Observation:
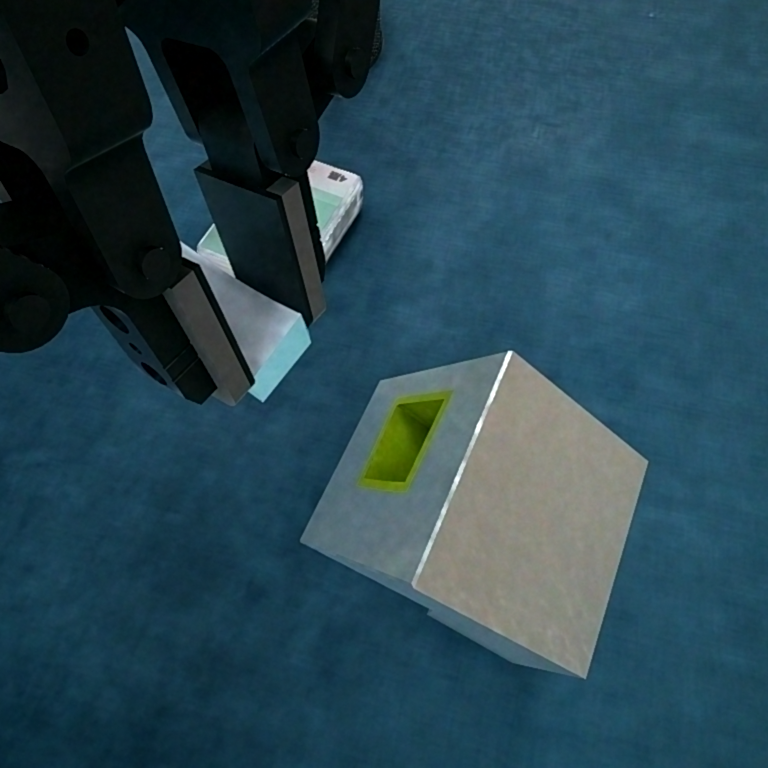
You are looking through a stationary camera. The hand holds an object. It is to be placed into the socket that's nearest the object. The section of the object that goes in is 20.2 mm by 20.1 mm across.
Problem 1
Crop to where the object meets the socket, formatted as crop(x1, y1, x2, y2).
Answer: crop(160, 260, 530, 630)
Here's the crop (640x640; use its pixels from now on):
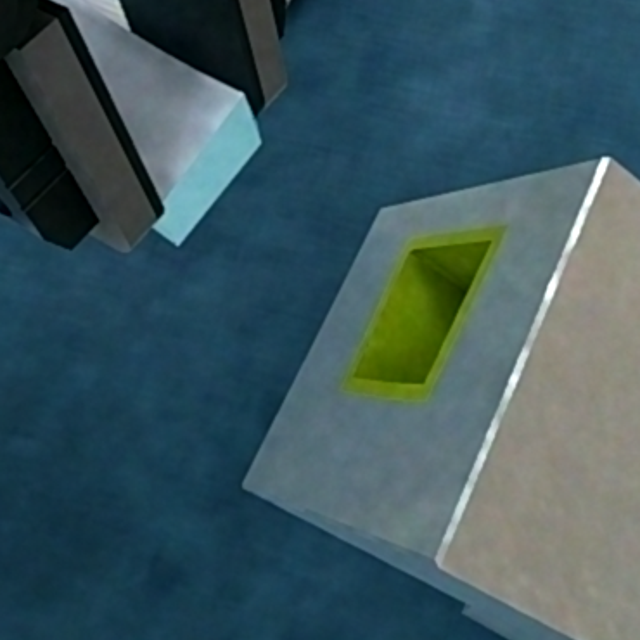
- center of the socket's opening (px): [416, 311]
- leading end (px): [215, 180]
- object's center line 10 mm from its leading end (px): [157, 138]
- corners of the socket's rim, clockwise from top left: [410, 249], [492, 238], [426, 385], [348, 378]
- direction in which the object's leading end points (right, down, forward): [0.81, 0.58, -0.03]

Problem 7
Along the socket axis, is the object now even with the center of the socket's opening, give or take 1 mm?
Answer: no
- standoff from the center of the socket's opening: 36.5 mm
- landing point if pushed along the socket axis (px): [415, 311]

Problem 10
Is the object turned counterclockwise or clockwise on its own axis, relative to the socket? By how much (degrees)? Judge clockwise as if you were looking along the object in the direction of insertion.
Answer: 10 degrees clockwise

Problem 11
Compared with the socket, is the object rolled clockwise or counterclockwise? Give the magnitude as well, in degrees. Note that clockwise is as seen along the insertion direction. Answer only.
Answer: 10 degrees clockwise

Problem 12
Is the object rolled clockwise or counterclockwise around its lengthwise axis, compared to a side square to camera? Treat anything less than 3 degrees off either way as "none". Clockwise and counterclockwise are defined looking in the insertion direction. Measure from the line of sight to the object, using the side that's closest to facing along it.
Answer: counterclockwise

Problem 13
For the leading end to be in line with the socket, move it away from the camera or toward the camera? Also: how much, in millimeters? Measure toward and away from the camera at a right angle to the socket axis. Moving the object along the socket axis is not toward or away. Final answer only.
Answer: 0.3 mm toward

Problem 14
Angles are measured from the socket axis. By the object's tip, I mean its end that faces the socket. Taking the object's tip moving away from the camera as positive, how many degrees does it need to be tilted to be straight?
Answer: 23°

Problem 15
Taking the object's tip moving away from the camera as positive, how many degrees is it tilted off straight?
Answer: -23°

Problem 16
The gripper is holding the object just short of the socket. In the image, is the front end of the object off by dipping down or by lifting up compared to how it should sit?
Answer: down

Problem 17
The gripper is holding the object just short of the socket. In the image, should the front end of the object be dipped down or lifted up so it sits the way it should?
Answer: up
